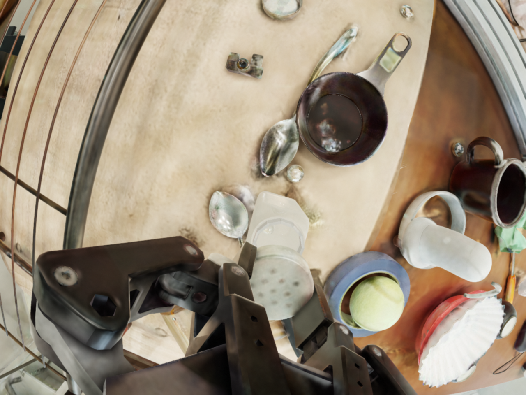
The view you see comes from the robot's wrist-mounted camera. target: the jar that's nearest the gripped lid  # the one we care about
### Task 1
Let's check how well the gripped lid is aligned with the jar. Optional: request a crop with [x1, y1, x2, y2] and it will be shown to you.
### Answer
[220, 190, 340, 310]
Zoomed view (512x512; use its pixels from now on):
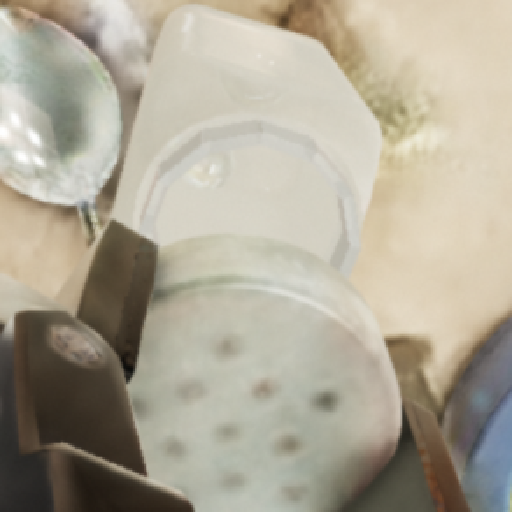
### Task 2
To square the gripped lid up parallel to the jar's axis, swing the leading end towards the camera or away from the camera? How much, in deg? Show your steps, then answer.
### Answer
Leading end at (231, 370)
10 mm back along its center line: (231, 406)
If it were straight, that would be at (233, 405)
The difference has a component of 0.6 px away from the camera
At about 6.95 px/mm, that's 0.6 / 6.95 = 0.1 mm
Its back end leans asin(0.1 / 10) = 1° that way, so its leading end points towards the camera
=> away, 1°
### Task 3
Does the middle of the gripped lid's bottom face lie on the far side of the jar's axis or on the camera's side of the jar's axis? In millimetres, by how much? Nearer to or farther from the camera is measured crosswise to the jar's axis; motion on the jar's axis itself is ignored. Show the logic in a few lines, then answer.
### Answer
Leading end at (231, 370), jar at (250, 240)
Gap along the axis ≈ 31.9 mm
Pushed straight on, it lands at (225, 281)
Its miss has a component of 37.5 px away from the camera
Scale that way ≈ 5.85 px/mm
Offset = 37.5 / 5.85 = 6.4 mm
=> far side, 6.4 mm
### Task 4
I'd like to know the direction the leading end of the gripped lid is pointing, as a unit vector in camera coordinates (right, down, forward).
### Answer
[0.03, -0.17, 0.98]
